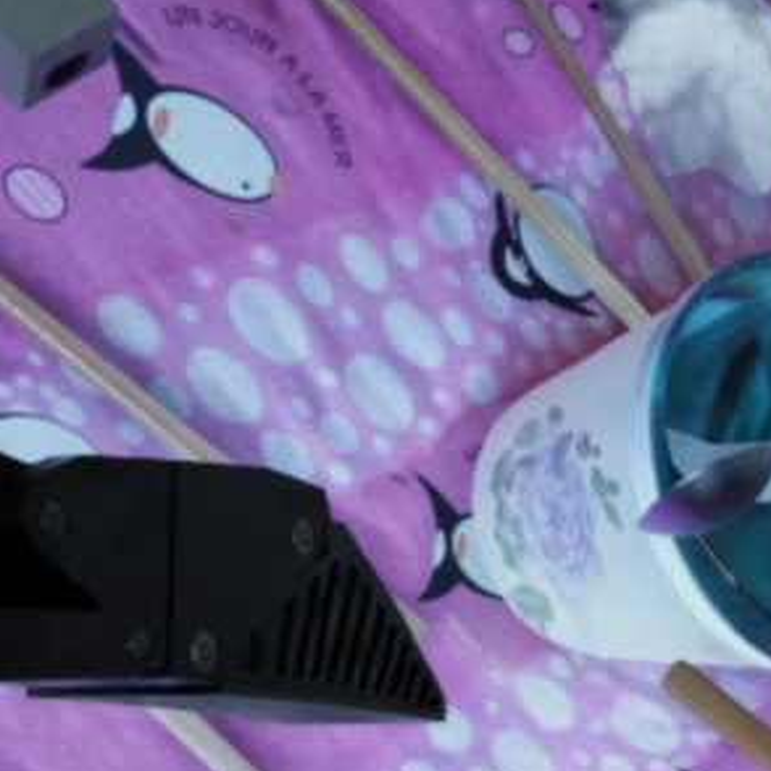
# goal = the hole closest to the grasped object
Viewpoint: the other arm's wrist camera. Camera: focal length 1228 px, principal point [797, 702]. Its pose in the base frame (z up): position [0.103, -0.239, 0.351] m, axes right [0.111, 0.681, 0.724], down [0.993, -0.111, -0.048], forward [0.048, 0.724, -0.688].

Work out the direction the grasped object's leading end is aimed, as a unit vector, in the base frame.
[-0.71, -0.61, -0.35]
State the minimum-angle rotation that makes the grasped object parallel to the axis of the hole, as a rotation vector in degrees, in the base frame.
[-4, 6, -2]
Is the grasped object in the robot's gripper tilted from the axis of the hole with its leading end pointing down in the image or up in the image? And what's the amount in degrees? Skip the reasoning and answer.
Down, 6°
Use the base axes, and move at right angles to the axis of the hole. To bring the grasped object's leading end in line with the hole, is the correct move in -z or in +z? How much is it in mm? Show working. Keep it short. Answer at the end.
Move down in the image ≈ -0.2 mm, along [0.62, -0.60, -0.51]
Move away from the camera ≈ 2.2 mm, along [-0.17, 0.52, -0.83]
z: -0.2 × -0.51 + 2.2 × -0.83 = -1.7 mm
Answer: -z, 1.7 mm
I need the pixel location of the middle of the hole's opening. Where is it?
[66, 70]
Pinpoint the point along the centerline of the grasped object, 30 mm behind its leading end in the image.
[750, 736]
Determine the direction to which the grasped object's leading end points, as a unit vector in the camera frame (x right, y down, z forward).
[-0.75, -0.62, -0.24]
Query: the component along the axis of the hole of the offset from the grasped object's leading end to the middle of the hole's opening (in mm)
198.0 mm
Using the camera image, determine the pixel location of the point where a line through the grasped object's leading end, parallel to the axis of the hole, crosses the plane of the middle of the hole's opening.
[63, 68]
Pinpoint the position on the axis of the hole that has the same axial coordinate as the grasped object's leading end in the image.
[667, 668]
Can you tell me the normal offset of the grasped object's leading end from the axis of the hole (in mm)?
2.2 mm
